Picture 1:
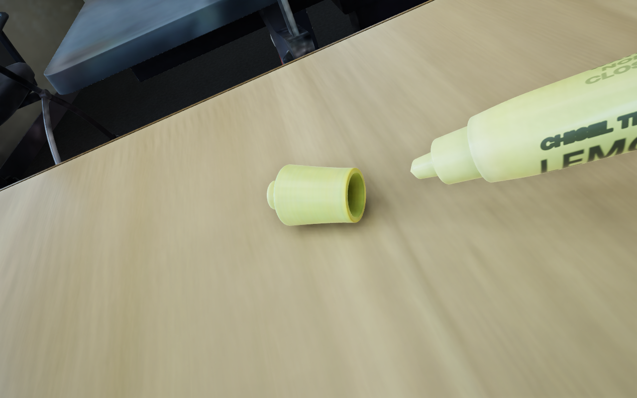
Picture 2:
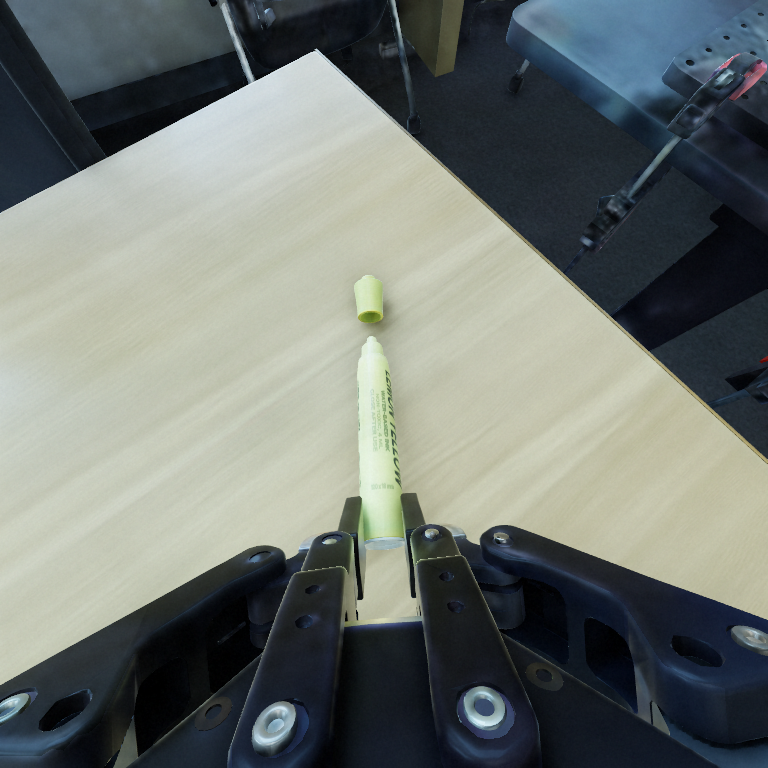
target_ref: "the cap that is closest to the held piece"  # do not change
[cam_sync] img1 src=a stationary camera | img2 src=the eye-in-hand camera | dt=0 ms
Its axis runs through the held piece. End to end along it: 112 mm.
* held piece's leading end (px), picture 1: [410, 171]
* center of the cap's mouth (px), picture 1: [356, 195]
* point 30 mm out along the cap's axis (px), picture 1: [465, 195]
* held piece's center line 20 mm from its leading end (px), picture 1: [485, 148]
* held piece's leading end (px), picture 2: [371, 336]
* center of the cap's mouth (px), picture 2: [370, 317]
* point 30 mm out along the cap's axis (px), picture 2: [373, 362]
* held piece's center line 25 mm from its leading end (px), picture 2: [373, 370]
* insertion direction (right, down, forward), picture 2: [-0.07, -0.95, 0.30]
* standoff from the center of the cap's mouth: 17.4 mm
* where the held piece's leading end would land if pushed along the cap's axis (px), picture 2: [369, 310]
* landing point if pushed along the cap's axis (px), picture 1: [348, 172]
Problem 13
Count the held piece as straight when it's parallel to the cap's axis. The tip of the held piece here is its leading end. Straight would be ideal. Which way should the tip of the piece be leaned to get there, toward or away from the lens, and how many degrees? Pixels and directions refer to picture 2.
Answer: Toward the lens, 19°
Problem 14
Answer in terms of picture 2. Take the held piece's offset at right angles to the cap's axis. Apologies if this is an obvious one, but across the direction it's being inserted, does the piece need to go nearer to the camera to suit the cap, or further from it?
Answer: further
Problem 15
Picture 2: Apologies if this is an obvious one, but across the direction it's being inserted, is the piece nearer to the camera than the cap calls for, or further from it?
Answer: nearer
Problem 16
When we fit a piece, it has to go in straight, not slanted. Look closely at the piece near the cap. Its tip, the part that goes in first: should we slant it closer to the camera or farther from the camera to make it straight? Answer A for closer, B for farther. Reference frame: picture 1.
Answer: A
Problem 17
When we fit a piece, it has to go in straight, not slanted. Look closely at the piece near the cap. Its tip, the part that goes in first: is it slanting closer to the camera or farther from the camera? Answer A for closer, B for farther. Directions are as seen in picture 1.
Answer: B
